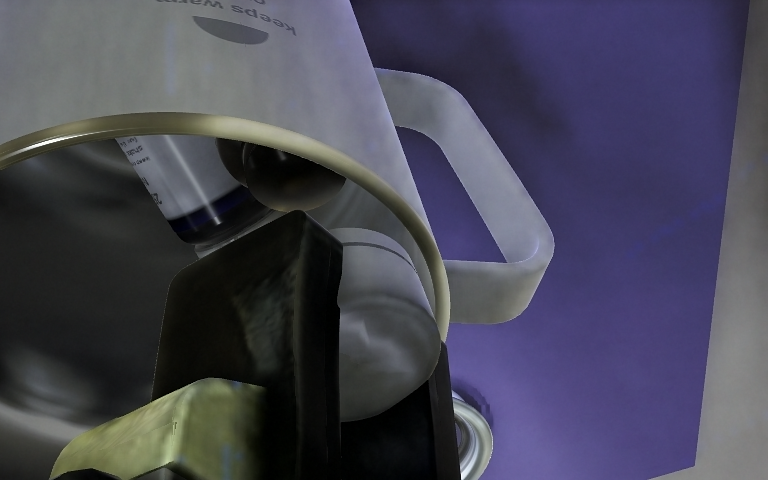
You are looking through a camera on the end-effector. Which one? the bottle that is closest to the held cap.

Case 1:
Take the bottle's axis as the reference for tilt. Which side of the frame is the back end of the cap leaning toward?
Right
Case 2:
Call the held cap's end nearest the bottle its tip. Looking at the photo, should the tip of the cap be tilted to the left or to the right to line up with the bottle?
To the right.
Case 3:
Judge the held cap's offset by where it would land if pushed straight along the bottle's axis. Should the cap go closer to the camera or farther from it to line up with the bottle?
Farther
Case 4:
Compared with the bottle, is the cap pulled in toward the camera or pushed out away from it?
Pulled in
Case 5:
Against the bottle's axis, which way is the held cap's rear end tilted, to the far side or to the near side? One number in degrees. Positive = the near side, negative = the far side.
3
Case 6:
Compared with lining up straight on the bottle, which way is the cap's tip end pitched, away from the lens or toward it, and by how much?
Away from the lens, 3°
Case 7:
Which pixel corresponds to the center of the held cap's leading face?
[335, 291]
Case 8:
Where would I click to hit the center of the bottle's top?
[297, 172]
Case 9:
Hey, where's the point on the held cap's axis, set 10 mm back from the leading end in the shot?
[352, 345]
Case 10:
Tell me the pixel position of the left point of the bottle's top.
[245, 183]
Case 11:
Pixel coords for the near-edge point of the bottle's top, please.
[288, 130]
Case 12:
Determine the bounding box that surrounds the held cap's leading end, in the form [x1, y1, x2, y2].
[253, 225, 414, 350]
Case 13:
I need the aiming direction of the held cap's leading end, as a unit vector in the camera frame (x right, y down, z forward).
[-0.25, -0.61, 0.75]
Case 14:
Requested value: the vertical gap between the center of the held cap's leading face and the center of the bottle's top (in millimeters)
28.4 mm
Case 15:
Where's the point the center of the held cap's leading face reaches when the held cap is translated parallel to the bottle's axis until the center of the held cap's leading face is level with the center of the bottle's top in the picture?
[307, 161]
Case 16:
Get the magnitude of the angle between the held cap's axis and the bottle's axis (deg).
5°
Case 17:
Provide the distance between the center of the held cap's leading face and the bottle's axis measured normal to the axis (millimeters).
2.5 mm
